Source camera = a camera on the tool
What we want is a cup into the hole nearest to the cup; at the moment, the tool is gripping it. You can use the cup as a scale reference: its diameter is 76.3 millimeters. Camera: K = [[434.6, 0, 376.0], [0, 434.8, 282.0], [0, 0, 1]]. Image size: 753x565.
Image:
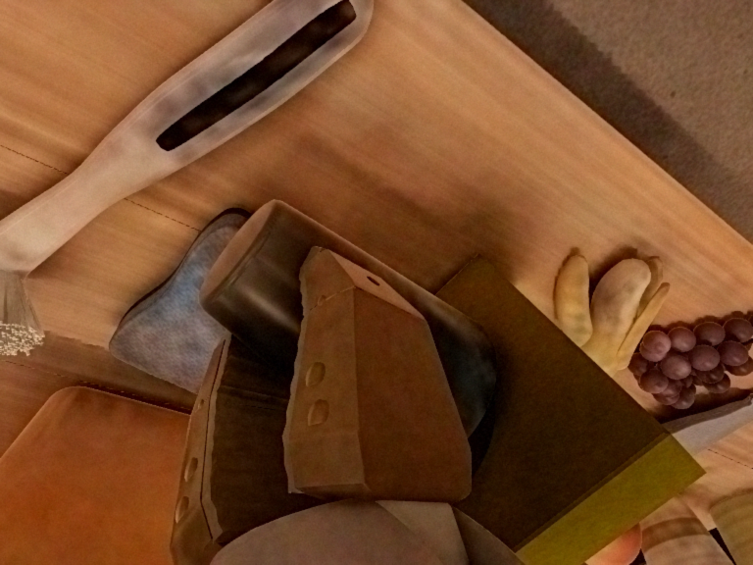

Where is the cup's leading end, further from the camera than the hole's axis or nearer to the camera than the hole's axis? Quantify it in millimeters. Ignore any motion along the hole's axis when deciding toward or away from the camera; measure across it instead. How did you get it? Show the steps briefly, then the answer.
Leading end at (429, 386), hole at (423, 420)
Gap along the axis ≈ 8.2 mm
Pushed straight in, it lands at (439, 393)
Its miss has a component of 0.5 px nearer to the camera
Scale that way ≈ 1.56 px/mm
Offset = 0.5 / 1.56 = 0.3 mm
So: nearer, 0.3 mm
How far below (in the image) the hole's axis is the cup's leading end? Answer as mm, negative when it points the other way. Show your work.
Leading end at (429, 386), hole at (423, 420)
Gap along the axis ≈ 8.2 mm
Pushed straight in, it lands at (439, 393)
Its miss has a component of 30.8 px toward the top of the picture
Scale that way ≈ 2.15 px/mm
Offset = 30.8 / 2.15 = 14.3 mm
So: -14.3
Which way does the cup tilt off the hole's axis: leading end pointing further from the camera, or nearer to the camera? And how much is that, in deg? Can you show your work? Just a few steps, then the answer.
If it were straight, the cup would be seen about 46° from end-on
It's seen about 51° from end-on
Its back end leans 51 - 46 = 5° further from the camera, so its leading end points nearer to the camera
So: nearer, 5 degrees
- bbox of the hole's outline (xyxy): [365, 347, 495, 509]
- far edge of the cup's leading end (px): (389, 364)
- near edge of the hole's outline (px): (482, 461)
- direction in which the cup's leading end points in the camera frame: [0.71, 0.56, 0.43]
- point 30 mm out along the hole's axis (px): (381, 394)
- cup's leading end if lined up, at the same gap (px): (412, 413)
